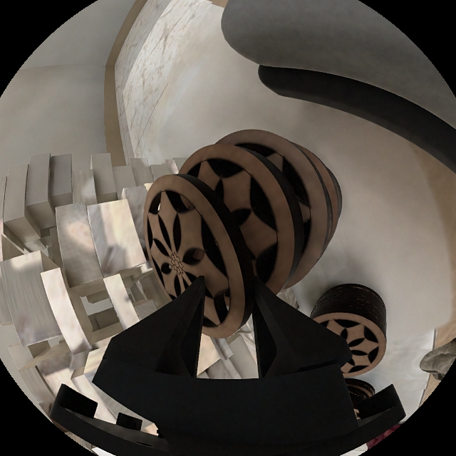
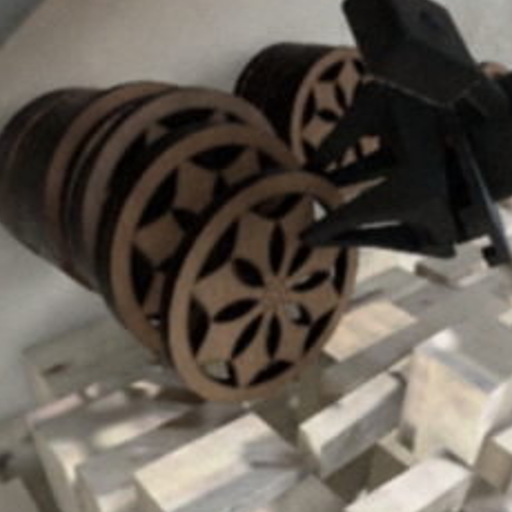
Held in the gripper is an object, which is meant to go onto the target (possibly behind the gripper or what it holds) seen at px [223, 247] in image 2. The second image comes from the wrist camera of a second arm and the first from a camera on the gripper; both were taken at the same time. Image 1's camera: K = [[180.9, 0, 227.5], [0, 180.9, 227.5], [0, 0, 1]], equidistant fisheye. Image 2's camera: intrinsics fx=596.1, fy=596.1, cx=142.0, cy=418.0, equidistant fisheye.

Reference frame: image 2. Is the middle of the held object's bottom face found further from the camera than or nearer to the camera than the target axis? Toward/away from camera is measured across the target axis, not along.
further
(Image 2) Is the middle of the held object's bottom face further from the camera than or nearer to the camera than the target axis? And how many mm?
further, 23 mm
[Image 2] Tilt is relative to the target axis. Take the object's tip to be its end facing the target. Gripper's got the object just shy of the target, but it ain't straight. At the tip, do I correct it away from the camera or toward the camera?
Away
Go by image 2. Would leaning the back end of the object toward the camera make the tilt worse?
No
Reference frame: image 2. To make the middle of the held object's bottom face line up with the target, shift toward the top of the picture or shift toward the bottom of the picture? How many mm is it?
up, 9 mm
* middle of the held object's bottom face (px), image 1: (186, 259)
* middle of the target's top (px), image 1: (212, 232)
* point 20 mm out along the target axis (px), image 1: (192, 238)
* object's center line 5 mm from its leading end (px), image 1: (181, 261)
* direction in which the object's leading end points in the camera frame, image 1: [0.69, -0.23, 0.69]
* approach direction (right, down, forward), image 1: [0.69, -0.20, 0.70]
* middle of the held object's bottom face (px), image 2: (263, 288)
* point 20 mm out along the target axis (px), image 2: (246, 259)
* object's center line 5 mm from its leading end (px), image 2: (269, 291)
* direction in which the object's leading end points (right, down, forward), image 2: [-0.51, -0.53, 0.68]
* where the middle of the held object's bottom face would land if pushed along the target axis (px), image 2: (242, 275)
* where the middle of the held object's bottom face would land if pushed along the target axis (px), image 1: (204, 253)
